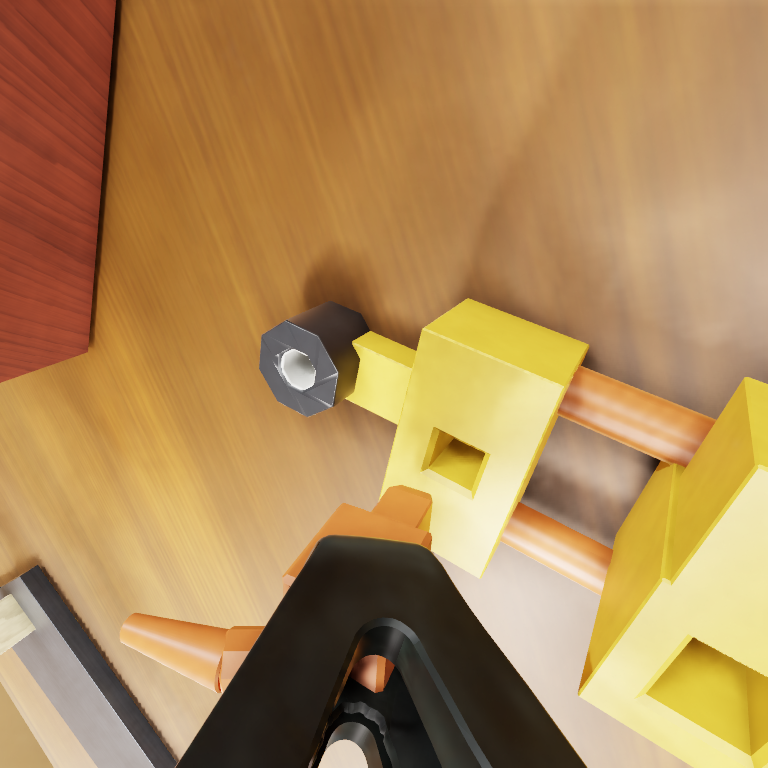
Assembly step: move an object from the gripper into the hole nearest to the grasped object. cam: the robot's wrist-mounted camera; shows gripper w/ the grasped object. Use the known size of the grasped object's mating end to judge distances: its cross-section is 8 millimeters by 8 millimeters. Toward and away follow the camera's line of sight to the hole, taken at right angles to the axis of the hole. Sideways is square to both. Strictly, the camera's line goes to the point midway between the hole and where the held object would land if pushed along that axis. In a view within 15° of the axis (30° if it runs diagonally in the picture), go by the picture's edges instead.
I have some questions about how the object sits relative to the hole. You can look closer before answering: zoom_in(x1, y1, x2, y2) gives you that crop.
zoom_in(360, 380, 530, 550)
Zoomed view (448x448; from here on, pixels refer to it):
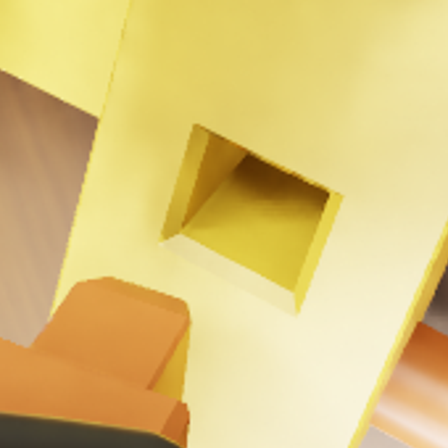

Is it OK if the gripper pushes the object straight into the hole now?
No. Tilt the object's back end 5.0 degrees left, pivoting on its leading end. Roll it 9.0 degrees clockwise, as seen from its back end. Move the object 1 mm right and 7 mm closer to the camera. Then push it straight in.

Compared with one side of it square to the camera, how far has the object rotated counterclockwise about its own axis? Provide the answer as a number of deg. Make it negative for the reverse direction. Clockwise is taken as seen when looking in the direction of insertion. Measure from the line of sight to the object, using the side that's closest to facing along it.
20.0

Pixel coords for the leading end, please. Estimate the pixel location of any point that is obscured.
(145, 319)

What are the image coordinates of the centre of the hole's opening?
(246, 221)

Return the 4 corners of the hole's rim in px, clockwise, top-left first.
(199, 133), (333, 198), (291, 307), (166, 242)

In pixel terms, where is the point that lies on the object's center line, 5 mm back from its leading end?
(116, 366)

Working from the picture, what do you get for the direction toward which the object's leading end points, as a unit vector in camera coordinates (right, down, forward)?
[0.41, -0.41, 0.82]

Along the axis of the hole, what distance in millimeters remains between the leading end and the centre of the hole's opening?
6 mm

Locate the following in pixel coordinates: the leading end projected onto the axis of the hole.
(208, 268)

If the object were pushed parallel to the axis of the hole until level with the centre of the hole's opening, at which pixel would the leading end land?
(183, 271)
